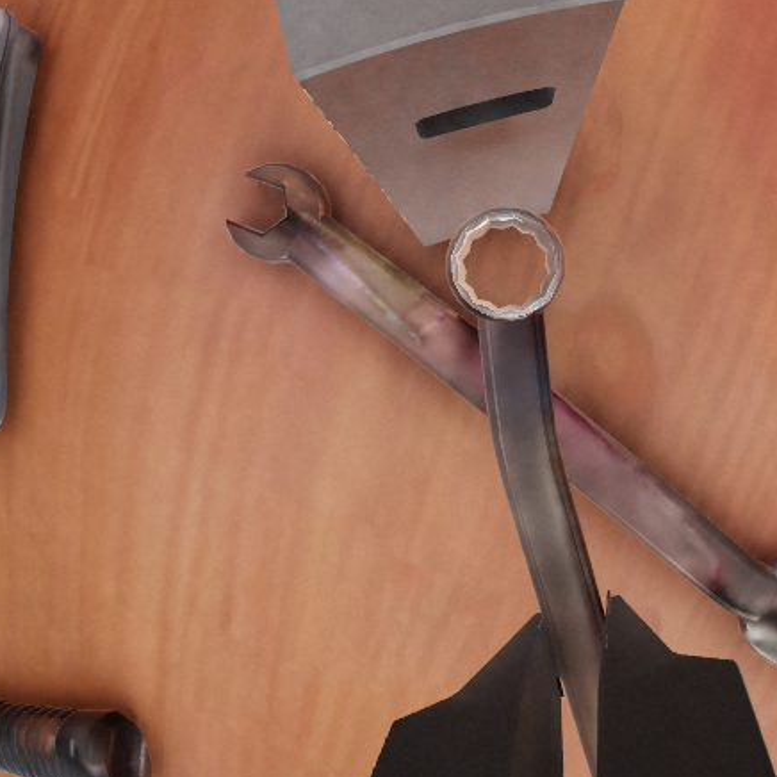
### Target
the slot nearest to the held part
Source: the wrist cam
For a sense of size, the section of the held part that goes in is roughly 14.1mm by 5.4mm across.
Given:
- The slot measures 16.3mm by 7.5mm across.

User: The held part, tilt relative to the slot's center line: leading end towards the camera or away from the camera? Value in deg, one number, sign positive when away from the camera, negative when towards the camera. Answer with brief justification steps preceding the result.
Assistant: If it were straight, the held part would be seen about 78° from end-on
It's seen about 78° from end-on
Its tail end leans 78 - 78 = 0°
Answer: 0

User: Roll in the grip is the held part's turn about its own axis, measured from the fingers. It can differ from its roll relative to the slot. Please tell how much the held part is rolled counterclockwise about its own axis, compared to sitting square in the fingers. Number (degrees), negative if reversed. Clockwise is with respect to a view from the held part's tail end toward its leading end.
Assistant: -7

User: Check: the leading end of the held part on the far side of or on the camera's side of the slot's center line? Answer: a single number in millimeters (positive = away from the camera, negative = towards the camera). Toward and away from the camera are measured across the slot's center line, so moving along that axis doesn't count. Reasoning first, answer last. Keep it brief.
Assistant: Leading end at x=489, y=210, slot at x=485, y=112
Gap along the axis ≈ 10.9 mm
Pushed straight in, it lands at x=466, y=130
Its miss has a component of 12.0 px away from the camera
Scale that way ≈ 2.7 px/mm
Offset = 12.0 / 2.7 = 4.4 mm
Answer: +4.4

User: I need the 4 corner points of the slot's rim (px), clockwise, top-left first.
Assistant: x=413, y=120, x=556, y=84, x=551, y=107, x=421, y=140

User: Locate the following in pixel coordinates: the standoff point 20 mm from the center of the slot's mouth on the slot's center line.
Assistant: x=532, y=271
